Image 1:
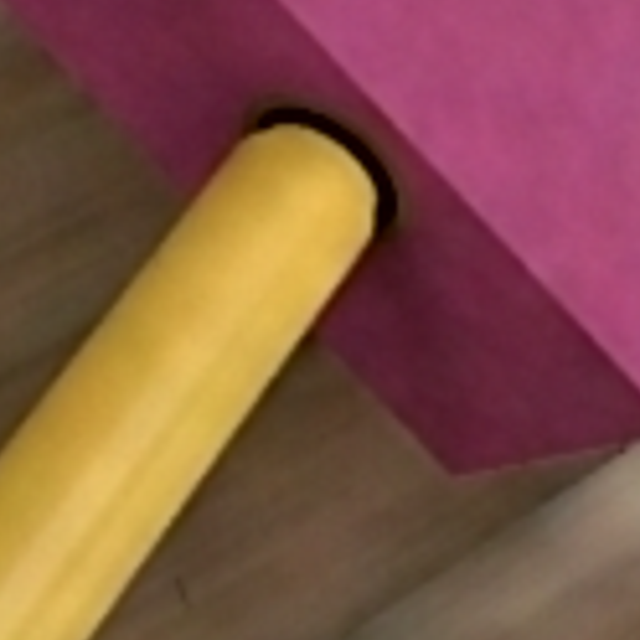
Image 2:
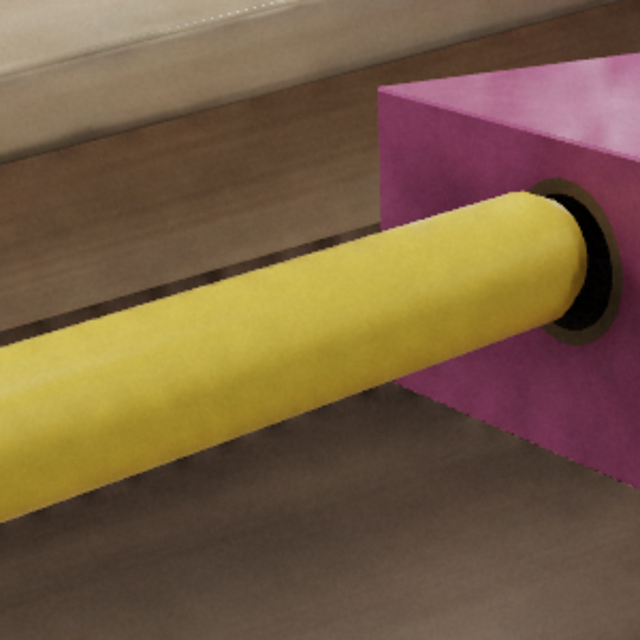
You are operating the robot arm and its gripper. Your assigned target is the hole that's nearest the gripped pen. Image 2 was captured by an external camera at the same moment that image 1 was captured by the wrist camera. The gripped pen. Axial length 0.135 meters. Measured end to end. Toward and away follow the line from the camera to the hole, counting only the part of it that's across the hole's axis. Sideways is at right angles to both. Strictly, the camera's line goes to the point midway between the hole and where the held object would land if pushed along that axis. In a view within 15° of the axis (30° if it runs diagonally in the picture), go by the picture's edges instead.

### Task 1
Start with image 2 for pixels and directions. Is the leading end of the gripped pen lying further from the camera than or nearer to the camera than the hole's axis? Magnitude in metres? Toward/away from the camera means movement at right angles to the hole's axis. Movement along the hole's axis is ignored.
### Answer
0.0003 m further
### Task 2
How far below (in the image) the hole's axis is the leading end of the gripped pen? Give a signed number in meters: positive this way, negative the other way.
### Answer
-0.0018
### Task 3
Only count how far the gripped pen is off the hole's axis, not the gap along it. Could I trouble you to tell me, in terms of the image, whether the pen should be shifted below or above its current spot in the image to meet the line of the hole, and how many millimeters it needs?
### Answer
Below, 1.8 mm
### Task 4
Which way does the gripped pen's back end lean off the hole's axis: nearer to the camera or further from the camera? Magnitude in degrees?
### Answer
1 degree nearer
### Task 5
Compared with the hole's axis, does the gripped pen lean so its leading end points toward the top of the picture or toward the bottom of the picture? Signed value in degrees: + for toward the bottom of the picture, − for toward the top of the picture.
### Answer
-5
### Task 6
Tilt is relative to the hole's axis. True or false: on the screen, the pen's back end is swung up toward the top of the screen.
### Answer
False
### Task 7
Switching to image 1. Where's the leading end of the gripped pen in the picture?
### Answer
[321, 167]
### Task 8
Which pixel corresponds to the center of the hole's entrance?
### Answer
[325, 169]
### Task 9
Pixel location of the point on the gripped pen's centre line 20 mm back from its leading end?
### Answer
[201, 333]
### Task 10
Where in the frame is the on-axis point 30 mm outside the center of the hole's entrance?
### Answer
[142, 407]
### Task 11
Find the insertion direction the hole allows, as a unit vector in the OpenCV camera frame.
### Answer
[0.54, -0.58, 0.60]
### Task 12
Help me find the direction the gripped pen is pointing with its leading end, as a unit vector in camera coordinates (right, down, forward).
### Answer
[0.55, -0.65, 0.53]
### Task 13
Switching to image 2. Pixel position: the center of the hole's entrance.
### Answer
[565, 263]
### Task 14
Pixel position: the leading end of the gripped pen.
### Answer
[552, 249]
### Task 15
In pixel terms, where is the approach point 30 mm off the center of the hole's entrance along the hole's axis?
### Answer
[339, 311]
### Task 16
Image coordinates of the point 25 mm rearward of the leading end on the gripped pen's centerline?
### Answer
[373, 309]
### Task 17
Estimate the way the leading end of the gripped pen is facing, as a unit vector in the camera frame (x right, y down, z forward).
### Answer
[0.71, -0.33, 0.63]
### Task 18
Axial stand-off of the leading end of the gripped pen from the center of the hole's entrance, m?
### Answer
0.0012 m
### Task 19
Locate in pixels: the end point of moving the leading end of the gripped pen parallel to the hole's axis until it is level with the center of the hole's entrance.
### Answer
[560, 247]
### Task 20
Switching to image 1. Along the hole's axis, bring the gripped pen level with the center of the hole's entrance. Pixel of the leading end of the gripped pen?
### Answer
[328, 159]
